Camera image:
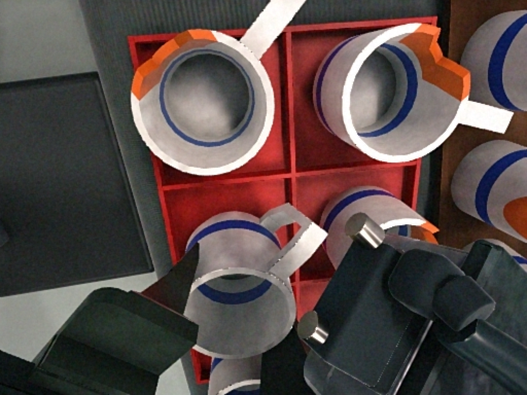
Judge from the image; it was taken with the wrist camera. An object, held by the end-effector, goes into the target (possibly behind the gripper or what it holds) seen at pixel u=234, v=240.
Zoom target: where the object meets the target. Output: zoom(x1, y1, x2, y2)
zoom(120, 110, 340, 330)
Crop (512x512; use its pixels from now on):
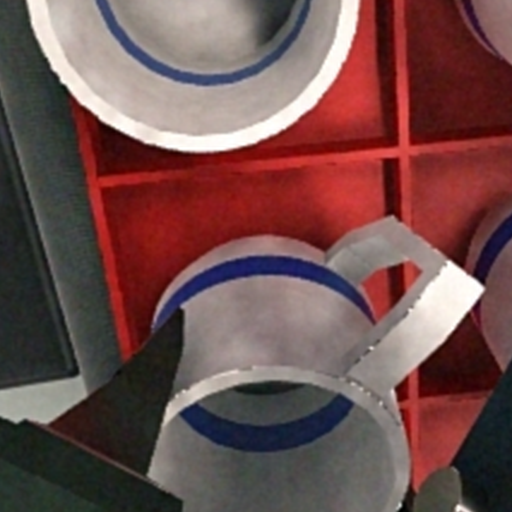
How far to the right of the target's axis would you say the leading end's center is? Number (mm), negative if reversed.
-1
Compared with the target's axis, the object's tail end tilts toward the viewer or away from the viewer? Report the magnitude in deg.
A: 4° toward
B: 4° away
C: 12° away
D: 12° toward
B
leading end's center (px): (264, 315)
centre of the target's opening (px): (267, 302)
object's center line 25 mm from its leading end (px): (266, 375)
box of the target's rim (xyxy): [99, 156, 409, 434]
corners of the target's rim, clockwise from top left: (99, 187), (400, 156), (409, 400), (147, 434)
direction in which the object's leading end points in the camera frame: [-0.10, -0.43, 0.90]
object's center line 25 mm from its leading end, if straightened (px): (268, 368)
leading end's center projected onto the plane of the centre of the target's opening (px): (264, 305)
